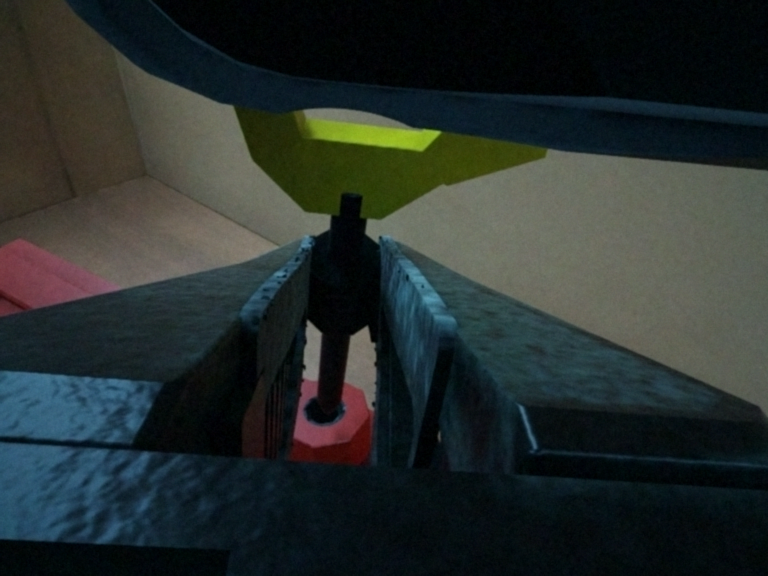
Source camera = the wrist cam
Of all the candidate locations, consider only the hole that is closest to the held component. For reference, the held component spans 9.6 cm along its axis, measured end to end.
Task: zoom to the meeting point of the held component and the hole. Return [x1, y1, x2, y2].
[250, 300, 440, 490]
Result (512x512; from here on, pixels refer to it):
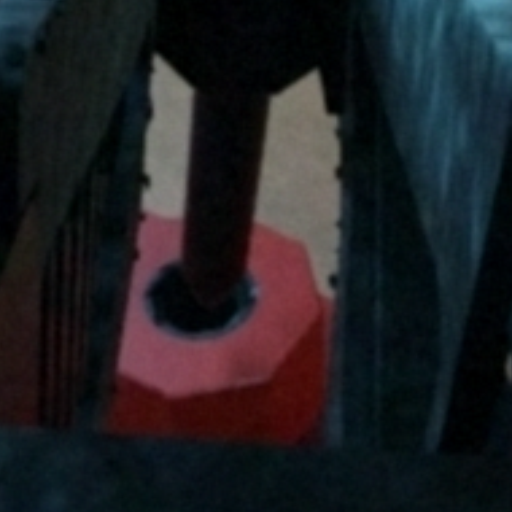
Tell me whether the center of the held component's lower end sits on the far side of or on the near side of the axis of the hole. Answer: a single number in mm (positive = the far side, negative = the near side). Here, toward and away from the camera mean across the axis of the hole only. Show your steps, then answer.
Lower end at (210, 296), hole at (200, 295)
Gap along the axis ≈ 5.1 mm
Pushed straight in, it lands at (213, 333)
Its miss has a component of 38.8 px to the near side
Scale that way ≈ 8.2 px/mm
Offset = 38.8 / 8.2 = 4.7 mm
Final answer: -4.7
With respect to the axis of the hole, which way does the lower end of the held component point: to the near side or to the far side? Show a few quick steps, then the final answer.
If it were straight, the held component would be seen about 42° from end-on
It's seen about 29° from end-on
Its tail end leans 42 - 29 = 13° to the near side, so its lower end points to the far side
Final answer: Far side
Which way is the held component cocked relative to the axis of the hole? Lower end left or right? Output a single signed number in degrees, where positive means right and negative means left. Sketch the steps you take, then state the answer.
Lower end at (210, 296)
30 mm back along its center line: (231, 99)
If it were straight, that would be at (190, 40)
The difference has a component of 35.7 px right
At about 12.89 px/mm, that's 35.7 / 12.89 = 2.8 mm
Its tail end leans asin(2.8 / 30) = 5° that way, so its lower end points left
Final answer: -5
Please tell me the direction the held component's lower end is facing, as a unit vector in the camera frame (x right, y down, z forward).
[-0.13, 0.66, 0.74]
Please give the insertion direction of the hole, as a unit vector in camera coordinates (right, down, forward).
[0.00, 0.80, 0.60]
